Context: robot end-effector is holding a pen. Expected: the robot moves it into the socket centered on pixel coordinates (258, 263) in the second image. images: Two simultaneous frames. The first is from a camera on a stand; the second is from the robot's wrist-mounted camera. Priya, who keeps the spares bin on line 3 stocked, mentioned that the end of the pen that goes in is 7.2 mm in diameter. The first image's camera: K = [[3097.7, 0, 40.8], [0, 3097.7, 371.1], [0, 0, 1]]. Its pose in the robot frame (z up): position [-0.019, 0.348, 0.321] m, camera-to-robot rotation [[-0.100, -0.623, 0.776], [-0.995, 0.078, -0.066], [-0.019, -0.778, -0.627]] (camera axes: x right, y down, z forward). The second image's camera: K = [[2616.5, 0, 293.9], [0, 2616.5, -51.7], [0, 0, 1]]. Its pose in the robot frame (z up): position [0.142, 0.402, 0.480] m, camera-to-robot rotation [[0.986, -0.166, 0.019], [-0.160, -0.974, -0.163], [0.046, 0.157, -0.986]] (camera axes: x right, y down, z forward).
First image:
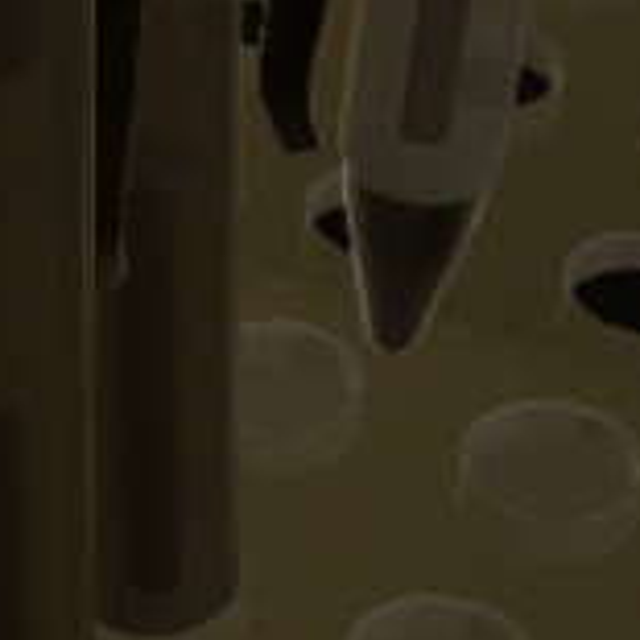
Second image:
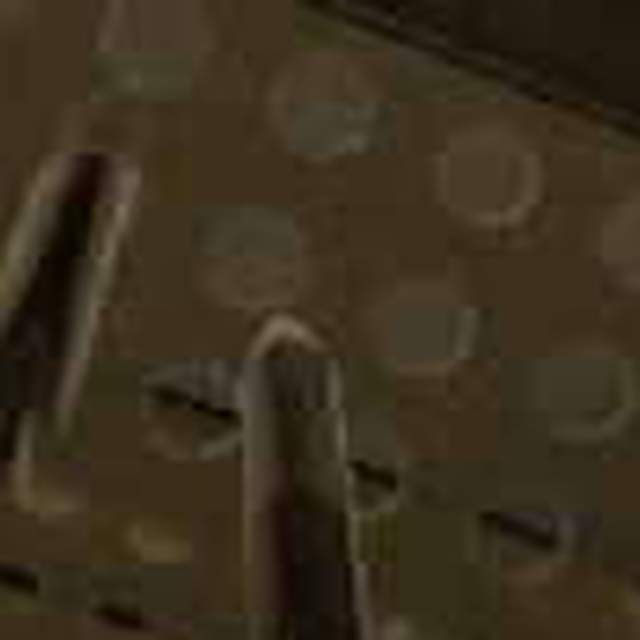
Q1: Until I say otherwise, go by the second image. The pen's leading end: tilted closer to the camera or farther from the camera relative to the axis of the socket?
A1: Closer
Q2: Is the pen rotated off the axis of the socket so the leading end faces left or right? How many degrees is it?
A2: Right, 1°
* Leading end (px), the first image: (391, 342)
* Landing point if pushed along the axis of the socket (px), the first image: (390, 353)
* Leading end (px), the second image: (283, 330)
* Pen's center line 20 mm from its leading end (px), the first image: (429, 93)
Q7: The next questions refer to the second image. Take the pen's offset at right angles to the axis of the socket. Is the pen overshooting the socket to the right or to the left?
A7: right
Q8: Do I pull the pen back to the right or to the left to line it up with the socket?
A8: left
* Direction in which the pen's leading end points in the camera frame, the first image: [-0.05, 0.77, 0.64]
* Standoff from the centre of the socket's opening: 0.9 mm
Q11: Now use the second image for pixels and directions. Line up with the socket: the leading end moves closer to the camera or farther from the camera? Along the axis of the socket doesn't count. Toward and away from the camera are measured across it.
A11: Closer
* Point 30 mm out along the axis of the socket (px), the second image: (267, 344)
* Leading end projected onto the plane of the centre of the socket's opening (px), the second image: (283, 327)
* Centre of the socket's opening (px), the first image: (275, 377)
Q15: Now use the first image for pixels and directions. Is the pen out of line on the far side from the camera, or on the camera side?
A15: On the far side from the camera, 3.2 mm.
